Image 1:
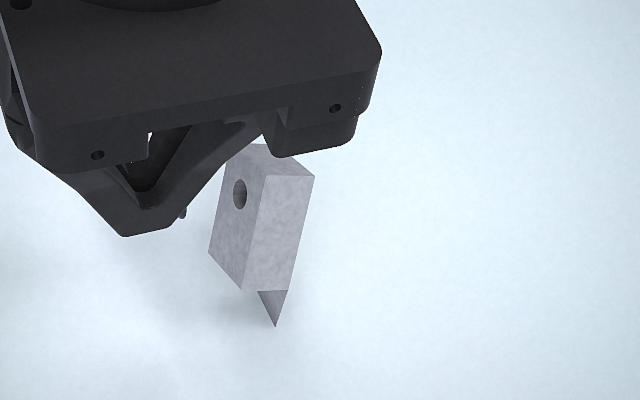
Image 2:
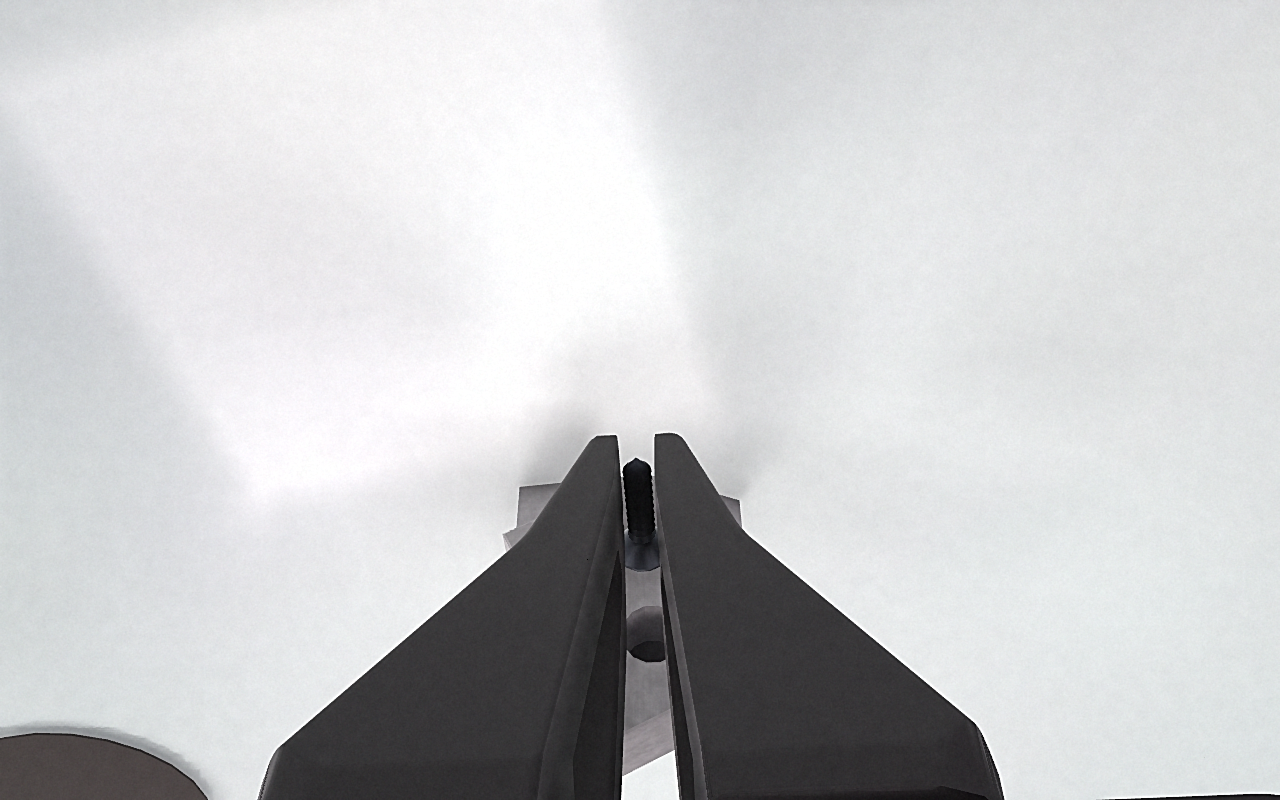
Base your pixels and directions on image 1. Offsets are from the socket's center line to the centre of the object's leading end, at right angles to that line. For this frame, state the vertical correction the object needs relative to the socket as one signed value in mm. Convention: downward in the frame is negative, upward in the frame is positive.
+3.4 mm

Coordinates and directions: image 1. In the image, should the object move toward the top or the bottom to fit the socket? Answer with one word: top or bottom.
top

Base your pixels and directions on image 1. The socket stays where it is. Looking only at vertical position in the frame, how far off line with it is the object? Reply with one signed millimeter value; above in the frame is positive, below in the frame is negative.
-3.4 mm

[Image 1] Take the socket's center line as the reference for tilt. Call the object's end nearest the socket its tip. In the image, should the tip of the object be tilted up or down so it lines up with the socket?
down

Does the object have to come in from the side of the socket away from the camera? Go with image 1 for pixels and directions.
Yes

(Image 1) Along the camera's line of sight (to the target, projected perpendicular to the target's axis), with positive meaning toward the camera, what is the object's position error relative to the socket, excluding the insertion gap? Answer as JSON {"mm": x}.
{"mm": -2.6}

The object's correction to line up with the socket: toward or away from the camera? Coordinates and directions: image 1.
Toward
